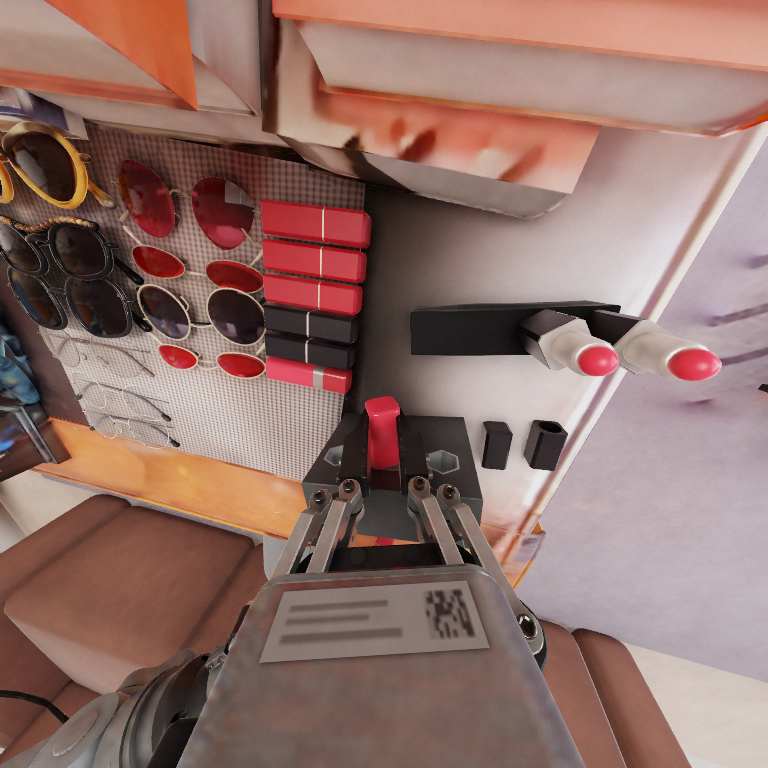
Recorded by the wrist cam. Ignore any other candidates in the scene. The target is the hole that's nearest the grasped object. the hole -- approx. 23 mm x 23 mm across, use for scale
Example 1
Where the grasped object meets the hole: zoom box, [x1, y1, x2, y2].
[320, 380, 430, 490]
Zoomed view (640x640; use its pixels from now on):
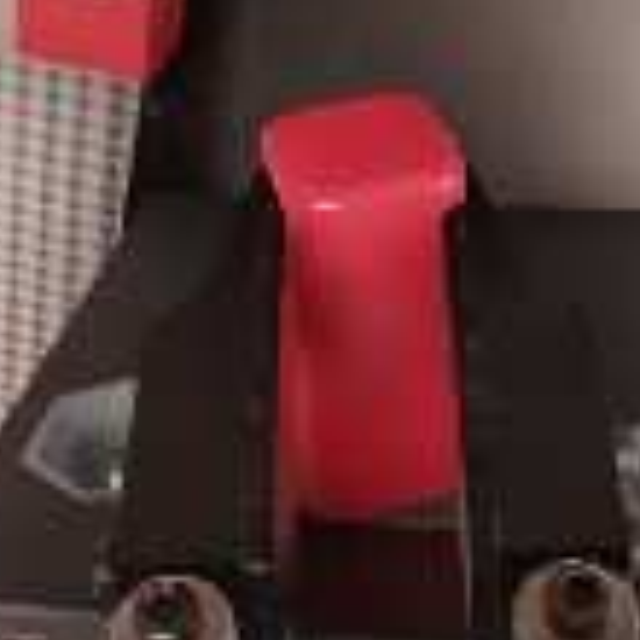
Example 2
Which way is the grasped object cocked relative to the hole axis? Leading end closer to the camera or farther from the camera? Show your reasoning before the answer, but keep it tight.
If it were straight, the grasped object would be seen about 50° from end-on
It's seen about 46° from end-on
Its rear end leans 50 - 46 = 4° closer to the camera, so its leading end points farther from the camera
So: Farther
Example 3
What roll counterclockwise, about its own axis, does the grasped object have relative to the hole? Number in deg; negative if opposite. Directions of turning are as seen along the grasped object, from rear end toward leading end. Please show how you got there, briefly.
Across its leading end, its midline runs from (301, 465) to (456, 428)
Matched to the hole, that would run from (301, 439) to (460, 454)
So it's rolled about 25° counterclockwise
So: 25
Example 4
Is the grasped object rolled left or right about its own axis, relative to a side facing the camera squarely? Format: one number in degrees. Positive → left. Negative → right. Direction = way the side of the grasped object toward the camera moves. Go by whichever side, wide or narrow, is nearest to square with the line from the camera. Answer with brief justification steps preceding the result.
Across its leading end, its midline runs from (301, 465) to (456, 428)
Square to the camera, that would run from (299, 452) to (460, 441)
So it's rolled about 13° right
So: -13
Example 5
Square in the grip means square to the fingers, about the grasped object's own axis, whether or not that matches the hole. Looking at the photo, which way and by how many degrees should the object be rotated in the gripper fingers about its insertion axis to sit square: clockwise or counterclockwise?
clockwise, 14°
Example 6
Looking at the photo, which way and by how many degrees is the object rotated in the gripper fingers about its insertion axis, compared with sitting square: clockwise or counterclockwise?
counterclockwise, 14°
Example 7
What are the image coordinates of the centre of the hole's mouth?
(403, 452)
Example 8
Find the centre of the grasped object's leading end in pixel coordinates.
(379, 446)
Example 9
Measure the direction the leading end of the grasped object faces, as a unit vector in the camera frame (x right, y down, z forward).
[0.05, 0.89, 0.46]
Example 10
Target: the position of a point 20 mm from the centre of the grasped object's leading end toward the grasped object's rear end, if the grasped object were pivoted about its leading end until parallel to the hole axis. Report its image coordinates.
(369, 315)
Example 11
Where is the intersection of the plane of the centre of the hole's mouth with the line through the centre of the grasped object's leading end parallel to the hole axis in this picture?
(380, 454)
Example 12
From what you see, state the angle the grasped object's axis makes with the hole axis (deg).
4
